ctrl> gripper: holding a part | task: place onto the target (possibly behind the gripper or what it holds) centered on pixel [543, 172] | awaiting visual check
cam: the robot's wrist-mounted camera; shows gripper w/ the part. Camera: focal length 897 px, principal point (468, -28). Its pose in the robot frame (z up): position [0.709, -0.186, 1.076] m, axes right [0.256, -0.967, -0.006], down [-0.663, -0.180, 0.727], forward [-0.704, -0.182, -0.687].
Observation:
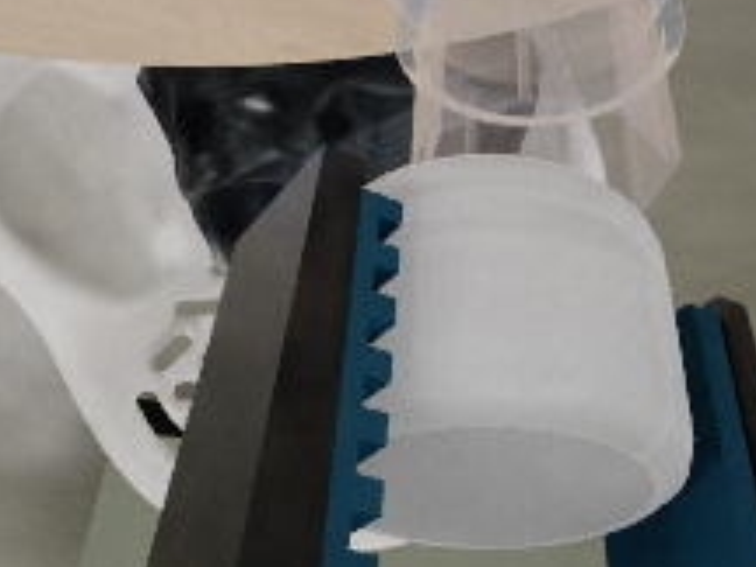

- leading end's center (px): (486, 244)
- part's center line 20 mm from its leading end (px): (487, 469)
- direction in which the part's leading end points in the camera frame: [0.01, -0.67, 0.74]
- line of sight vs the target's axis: 59°
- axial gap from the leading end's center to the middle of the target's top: 7.4 mm
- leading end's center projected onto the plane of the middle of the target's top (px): (485, 177)
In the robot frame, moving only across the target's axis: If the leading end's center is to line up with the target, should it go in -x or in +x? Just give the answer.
+x
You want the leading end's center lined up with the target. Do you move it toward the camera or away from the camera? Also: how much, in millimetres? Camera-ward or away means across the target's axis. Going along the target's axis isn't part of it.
toward, 0.5 mm
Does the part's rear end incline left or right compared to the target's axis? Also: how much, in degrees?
0°
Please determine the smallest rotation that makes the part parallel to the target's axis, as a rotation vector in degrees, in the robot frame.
[1, -4, 0]
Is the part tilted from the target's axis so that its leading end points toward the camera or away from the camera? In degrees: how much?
away, 4°
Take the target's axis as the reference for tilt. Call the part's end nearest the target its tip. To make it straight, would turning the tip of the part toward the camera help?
Yes
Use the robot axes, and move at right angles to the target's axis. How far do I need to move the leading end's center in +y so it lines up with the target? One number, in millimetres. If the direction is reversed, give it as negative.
-5.4
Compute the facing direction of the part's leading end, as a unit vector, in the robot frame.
[-0.07, -0.02, -1.00]
